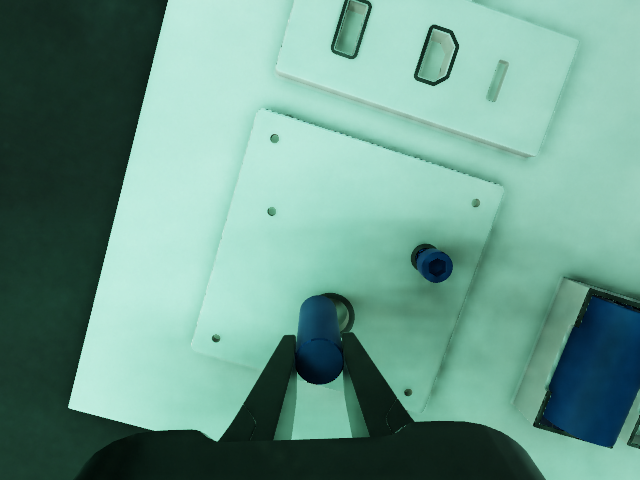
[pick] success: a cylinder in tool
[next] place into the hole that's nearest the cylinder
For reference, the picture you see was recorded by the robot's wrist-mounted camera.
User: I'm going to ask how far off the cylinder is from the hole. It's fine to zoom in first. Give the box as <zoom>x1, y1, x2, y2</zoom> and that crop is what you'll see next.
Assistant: <zoom>250, 240, 390, 380</zoom>
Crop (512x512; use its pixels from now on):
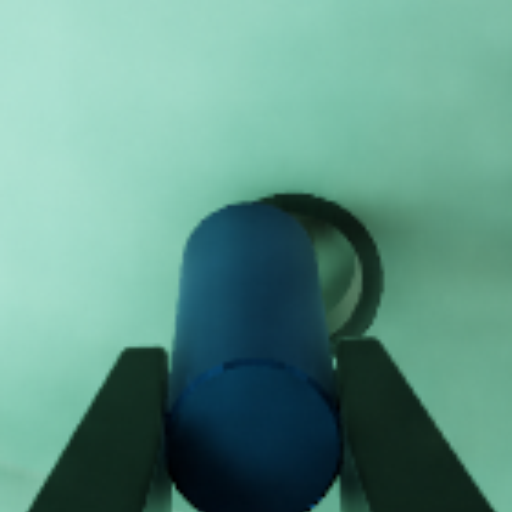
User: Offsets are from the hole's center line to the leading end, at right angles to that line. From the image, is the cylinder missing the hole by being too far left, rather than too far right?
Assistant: Yes
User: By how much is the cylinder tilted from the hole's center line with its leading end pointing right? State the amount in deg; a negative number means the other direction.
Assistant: 1
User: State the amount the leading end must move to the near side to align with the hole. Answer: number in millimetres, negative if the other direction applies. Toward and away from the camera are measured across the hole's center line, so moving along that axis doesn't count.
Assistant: -3.7
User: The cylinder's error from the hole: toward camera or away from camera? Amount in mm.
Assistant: Toward camera, 3.7 mm.
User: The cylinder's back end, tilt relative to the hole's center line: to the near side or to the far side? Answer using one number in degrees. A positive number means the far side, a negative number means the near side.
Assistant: 0
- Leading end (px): (249, 266)
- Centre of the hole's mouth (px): (291, 282)
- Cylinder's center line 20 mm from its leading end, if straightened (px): (254, 326)
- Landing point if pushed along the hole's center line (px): (248, 258)
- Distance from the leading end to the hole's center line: 6.0 mm
